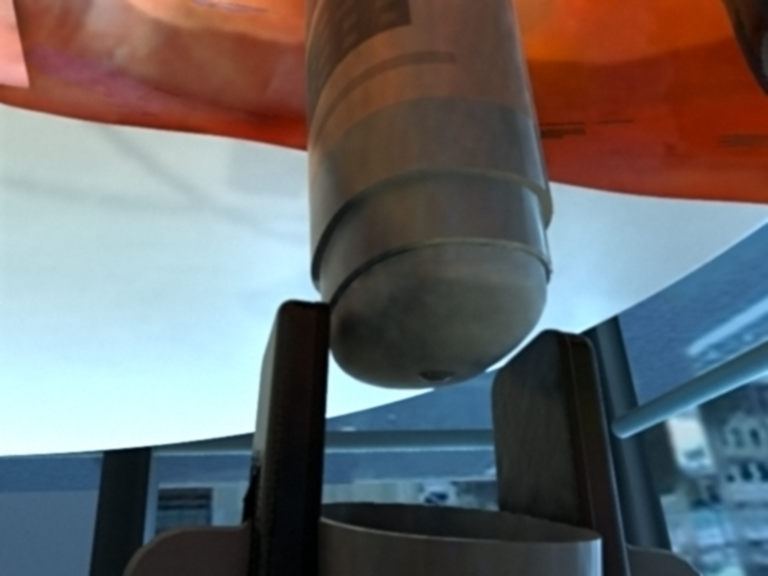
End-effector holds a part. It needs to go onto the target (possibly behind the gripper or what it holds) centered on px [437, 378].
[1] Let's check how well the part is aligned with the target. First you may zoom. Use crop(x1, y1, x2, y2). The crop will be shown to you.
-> crop(200, 166, 610, 576)
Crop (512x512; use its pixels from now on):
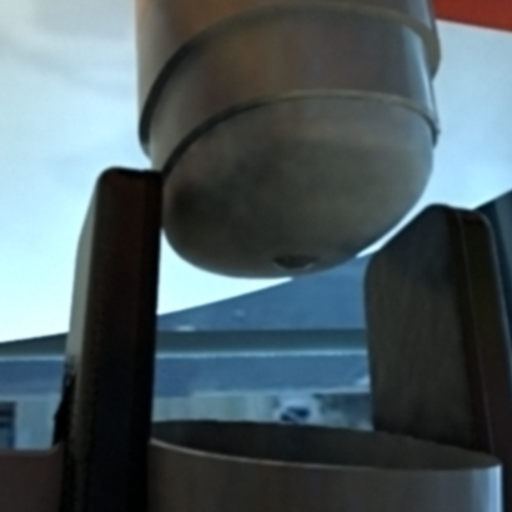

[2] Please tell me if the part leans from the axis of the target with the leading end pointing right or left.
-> right

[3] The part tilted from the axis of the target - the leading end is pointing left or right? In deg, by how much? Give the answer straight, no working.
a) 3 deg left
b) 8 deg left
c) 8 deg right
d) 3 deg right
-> c

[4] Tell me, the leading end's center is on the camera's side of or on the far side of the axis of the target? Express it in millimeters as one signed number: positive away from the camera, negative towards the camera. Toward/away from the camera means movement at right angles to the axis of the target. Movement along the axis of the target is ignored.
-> -2

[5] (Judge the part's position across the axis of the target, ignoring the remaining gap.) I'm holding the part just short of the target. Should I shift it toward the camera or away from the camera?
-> I should shift it away from the camera.

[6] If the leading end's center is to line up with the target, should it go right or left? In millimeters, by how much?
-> right, 2 mm

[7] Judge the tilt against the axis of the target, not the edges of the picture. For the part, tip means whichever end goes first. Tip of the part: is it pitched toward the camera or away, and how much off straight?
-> Toward, 10°

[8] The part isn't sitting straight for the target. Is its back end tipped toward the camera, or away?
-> Away

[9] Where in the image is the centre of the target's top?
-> [296, 265]

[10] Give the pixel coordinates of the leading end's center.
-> [294, 438]

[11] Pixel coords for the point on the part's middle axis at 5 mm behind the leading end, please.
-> [292, 494]

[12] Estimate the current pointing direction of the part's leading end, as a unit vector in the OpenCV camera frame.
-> [0.05, -0.97, 0.24]

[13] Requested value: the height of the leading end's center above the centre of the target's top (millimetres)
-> 18 mm

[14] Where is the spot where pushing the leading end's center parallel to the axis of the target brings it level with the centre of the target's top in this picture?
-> [277, 260]

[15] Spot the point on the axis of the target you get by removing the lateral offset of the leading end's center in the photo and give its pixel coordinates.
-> [314, 439]
